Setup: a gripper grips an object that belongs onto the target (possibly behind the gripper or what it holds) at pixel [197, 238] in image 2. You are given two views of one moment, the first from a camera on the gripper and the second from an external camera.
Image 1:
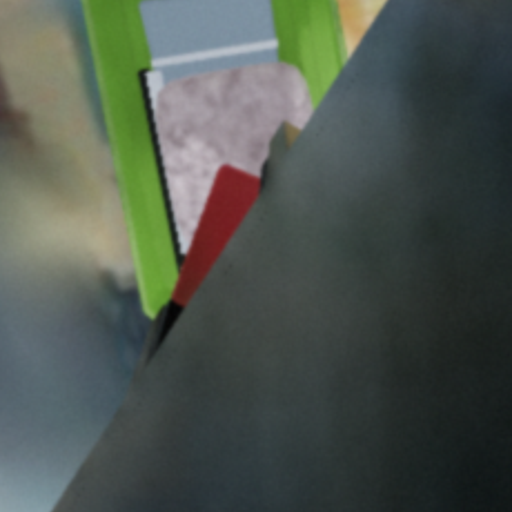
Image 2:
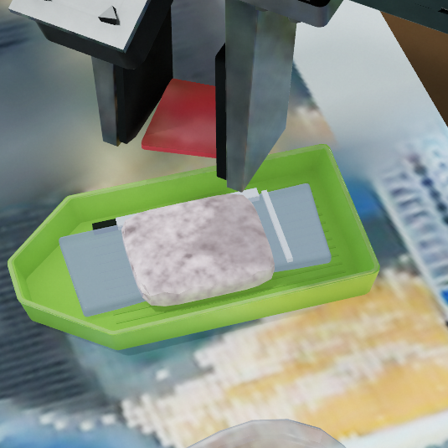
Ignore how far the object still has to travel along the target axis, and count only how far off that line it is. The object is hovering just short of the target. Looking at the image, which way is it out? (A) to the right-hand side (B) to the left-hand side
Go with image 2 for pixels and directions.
A

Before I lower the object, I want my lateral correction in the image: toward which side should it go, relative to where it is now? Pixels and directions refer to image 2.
The left.

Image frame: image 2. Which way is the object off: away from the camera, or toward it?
toward

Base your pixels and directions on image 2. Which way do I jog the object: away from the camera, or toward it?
away

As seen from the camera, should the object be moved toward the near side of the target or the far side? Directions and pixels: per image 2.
far
